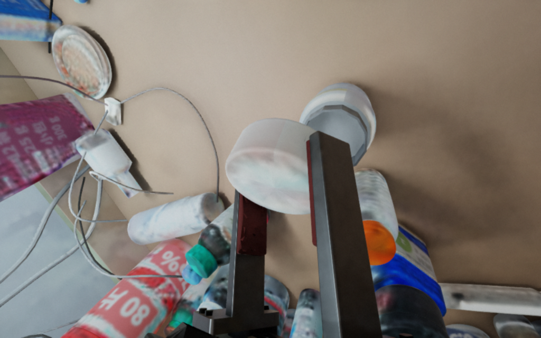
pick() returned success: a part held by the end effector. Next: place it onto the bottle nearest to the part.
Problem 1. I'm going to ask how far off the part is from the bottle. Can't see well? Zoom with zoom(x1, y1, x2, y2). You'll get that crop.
zoom(170, 0, 400, 230)
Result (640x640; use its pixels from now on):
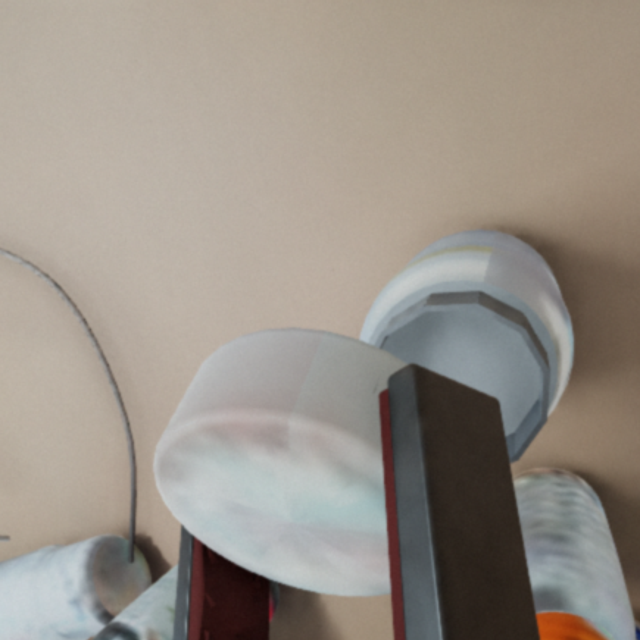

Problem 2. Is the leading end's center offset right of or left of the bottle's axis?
Left

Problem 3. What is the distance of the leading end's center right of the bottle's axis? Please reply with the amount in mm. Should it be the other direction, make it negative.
-20.6

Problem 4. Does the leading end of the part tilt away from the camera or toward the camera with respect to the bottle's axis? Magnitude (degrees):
Toward, 26 degrees

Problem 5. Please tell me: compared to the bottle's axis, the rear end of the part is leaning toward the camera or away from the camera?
Away
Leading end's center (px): (324, 434)
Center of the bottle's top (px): (450, 397)
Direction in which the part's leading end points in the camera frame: [0.30, -0.77, 0.56]
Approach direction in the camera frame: [0.31, -0.41, 0.86]
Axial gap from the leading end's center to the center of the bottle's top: 47.1 mm
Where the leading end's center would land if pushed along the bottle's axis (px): (371, 364)
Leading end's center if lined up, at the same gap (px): (428, 479)
